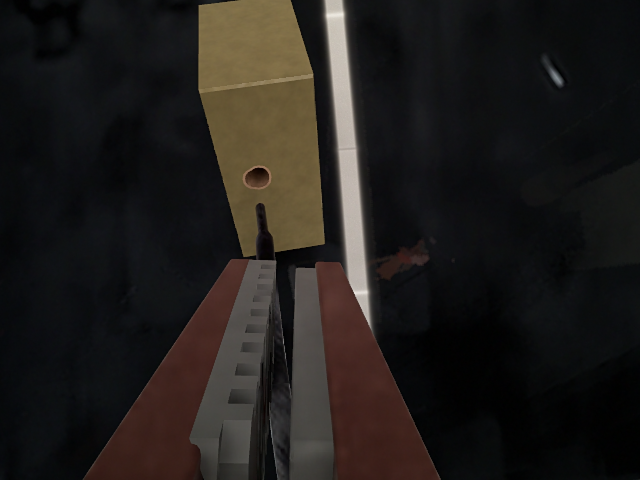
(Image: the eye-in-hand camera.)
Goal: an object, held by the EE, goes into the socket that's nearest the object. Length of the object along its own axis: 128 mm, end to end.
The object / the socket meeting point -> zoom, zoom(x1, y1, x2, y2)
zoom(190, 130, 320, 260)
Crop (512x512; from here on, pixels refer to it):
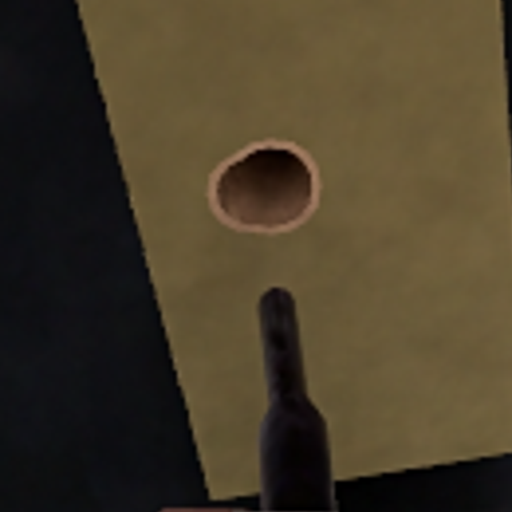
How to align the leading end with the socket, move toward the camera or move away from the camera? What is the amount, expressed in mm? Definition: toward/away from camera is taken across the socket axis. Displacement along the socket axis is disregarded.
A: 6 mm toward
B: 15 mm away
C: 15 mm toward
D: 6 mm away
A
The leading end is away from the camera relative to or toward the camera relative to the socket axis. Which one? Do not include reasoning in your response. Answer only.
Away
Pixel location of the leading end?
(276, 305)
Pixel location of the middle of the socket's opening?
(266, 188)
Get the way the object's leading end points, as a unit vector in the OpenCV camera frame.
[-0.18, -0.71, 0.69]
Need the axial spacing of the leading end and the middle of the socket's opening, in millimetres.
3
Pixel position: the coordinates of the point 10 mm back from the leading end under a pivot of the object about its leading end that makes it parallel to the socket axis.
(292, 440)
